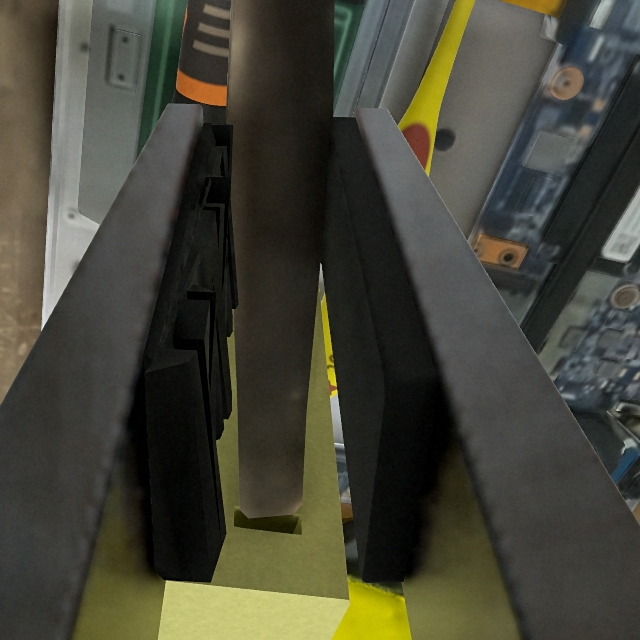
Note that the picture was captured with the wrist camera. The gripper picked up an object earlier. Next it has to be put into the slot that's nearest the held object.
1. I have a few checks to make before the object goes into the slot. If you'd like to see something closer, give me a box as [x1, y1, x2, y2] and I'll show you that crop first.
[160, 320, 410, 570]
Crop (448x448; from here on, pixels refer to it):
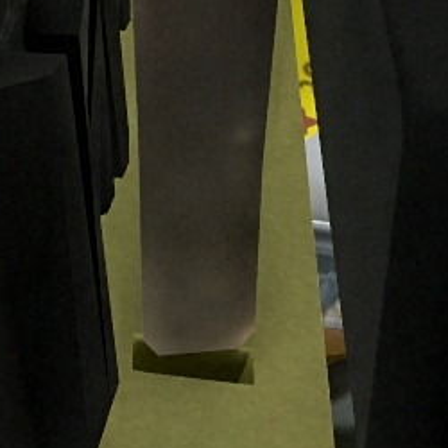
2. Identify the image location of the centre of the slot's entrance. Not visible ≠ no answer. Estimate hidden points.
[193, 359]
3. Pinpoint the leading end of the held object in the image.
[197, 343]
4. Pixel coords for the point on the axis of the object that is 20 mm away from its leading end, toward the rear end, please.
[201, 177]
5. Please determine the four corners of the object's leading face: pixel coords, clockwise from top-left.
[146, 337], [245, 329], [248, 348], [147, 357]
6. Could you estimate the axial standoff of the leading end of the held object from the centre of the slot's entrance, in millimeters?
4
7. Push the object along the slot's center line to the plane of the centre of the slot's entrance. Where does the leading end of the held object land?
[186, 372]
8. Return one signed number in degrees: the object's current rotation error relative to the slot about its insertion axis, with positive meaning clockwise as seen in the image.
-5
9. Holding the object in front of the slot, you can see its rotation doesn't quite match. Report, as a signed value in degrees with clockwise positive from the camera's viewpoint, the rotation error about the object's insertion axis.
-5 degrees
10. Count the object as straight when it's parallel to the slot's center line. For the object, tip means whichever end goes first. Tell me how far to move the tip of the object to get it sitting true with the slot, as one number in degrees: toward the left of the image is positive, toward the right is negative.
12°
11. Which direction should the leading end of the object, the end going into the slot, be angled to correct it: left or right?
left
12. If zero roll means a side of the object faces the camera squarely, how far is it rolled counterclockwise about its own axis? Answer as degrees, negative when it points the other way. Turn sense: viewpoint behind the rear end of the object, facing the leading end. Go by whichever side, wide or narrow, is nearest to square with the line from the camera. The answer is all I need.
6
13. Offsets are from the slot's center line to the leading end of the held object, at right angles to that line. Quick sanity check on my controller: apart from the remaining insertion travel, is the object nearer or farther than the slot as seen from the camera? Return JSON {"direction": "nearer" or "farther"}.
{"direction": "nearer"}
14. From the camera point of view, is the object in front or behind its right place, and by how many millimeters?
In front, 2 mm
